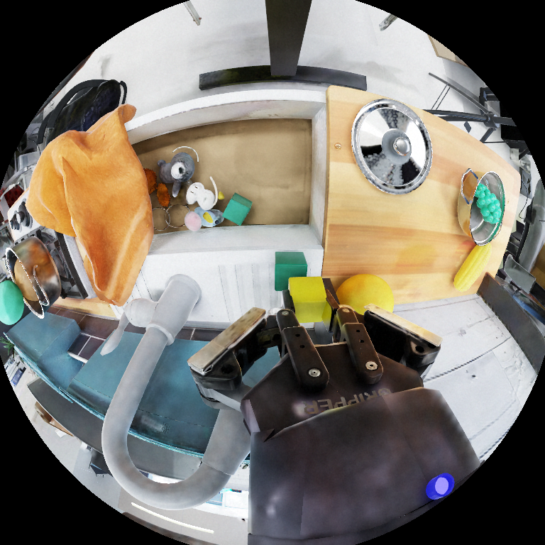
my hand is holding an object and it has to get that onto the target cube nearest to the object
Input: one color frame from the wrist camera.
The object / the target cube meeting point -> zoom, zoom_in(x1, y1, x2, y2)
zoom_in(250, 240, 350, 340)
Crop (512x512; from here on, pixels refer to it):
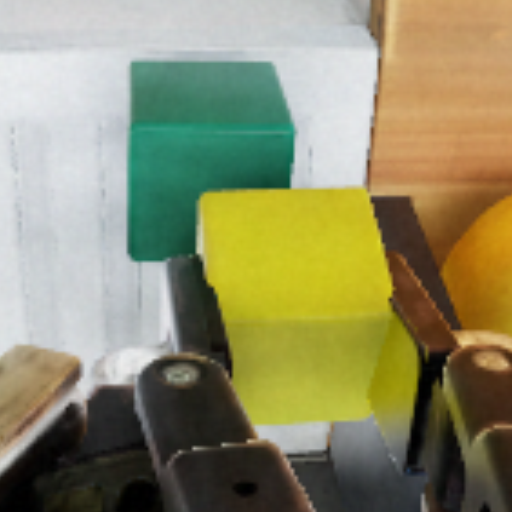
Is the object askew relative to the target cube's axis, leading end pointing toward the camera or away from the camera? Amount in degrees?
Toward, 10.4°
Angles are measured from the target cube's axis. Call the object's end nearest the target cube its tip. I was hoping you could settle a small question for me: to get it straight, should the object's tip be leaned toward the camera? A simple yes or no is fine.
No
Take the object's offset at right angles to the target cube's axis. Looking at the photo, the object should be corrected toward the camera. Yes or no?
Yes
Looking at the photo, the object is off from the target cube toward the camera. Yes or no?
No
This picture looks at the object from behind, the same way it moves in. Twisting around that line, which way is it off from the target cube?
Counterclockwise.
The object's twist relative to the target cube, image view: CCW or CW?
CCW
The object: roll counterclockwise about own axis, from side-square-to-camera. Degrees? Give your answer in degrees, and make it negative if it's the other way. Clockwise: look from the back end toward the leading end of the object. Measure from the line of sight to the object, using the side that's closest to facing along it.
-11.2
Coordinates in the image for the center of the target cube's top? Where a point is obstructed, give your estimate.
[210, 200]
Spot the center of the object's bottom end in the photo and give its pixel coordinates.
[277, 245]
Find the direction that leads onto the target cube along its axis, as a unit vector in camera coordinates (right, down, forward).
[0.01, -0.52, 0.85]
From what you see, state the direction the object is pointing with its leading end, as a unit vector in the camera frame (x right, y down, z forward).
[-0.01, -0.67, 0.75]
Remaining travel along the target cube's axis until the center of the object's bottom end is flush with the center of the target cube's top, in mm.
5 mm
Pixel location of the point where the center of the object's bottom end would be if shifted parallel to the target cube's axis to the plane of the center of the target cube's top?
[274, 229]
